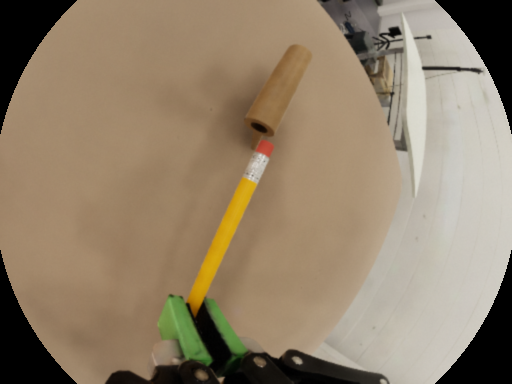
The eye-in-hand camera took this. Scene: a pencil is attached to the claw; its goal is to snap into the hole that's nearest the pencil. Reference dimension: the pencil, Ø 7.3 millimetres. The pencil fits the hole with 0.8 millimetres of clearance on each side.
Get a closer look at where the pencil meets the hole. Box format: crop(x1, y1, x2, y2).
crop(210, 90, 330, 210)
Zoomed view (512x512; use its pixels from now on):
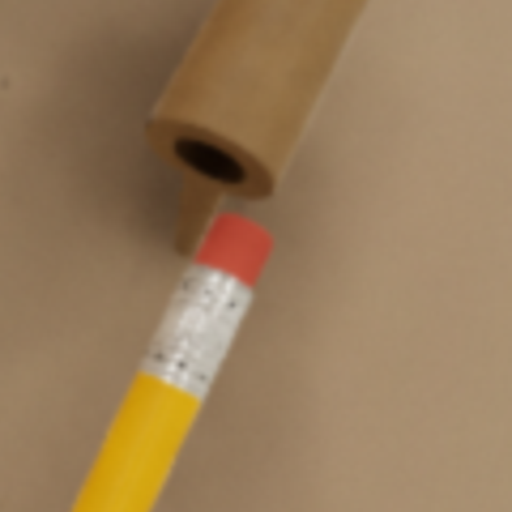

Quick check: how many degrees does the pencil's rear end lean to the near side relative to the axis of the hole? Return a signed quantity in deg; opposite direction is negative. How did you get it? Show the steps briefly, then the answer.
If it were straight, the pencil would be seen about 72° from end-on
It's seen about 71° from end-on
Its rear end leans 72 - 71 = 1° to the near side, so its leading end points to the far side
Final answer: +1

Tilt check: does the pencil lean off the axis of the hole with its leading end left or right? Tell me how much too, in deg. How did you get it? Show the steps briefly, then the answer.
Leading end at [245, 227]
30 mm back along its center line: [119, 493]
If it were straight, that would be at [117, 492]
The difference has a component of 1.4 px right
At about 10.11 px/mm, that's 1.4 / 10.11 = 0.1 mm
Its rear end leans asin(0.1 / 30) = 0° that way
Final answer: 0 deg

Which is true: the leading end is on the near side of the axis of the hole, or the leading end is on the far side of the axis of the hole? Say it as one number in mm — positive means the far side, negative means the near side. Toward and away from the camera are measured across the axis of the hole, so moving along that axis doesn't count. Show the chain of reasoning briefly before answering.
Leading end at [245, 227], hole at [209, 161]
Gap along the axis ≈ 6.3 mm
Pushed straight in, it lands at [270, 177]
Its miss has a component of 12.6 px to the near side
Scale that way ≈ 3.44 px/mm
Offset = 12.6 / 3.44 = 3.7 mm
Final answer: -3.7
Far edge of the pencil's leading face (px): [240, 236]
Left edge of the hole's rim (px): [172, 143]
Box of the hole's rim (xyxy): [173, 138, 246, 183]
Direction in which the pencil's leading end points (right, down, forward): [0.42, -0.90, 0.06]
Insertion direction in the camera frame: [0.43, -0.90, 0.05]
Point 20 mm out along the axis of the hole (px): [127, 321]
